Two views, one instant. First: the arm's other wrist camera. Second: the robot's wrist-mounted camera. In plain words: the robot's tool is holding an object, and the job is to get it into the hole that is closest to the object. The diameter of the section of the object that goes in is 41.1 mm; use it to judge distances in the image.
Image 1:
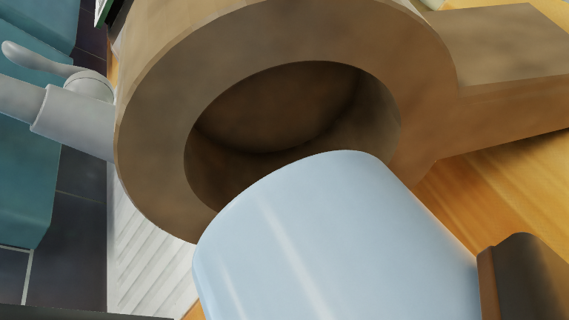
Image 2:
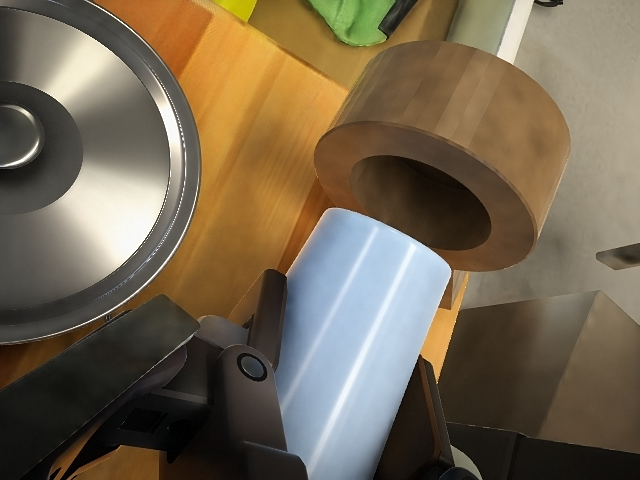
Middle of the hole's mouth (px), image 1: (295, 155)
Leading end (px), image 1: (292, 225)
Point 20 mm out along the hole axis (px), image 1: (323, 238)
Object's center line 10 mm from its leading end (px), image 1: (321, 272)
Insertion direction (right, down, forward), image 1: [-0.21, -0.70, 0.68]
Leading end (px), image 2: (388, 239)
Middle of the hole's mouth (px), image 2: (417, 206)
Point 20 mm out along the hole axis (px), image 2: (388, 263)
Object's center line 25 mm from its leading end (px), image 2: (347, 321)
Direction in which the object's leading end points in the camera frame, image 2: [0.46, -0.88, 0.12]
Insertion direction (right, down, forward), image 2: [0.46, -0.80, 0.38]
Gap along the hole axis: 15.1 mm
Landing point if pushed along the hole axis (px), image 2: (410, 196)
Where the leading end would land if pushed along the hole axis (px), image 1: (275, 165)
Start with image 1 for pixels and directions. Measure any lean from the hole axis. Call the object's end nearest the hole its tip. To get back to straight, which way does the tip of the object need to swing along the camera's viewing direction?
Away from the camera
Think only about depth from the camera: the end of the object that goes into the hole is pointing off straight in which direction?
Toward the camera
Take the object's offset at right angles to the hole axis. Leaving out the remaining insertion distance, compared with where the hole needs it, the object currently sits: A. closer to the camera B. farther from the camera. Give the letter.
B
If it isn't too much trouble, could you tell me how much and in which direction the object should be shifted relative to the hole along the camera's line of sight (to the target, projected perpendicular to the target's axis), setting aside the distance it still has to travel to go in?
0.8 mm toward the camera
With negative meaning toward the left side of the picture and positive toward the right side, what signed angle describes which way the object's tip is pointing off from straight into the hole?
-13.6°
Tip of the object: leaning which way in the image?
Left
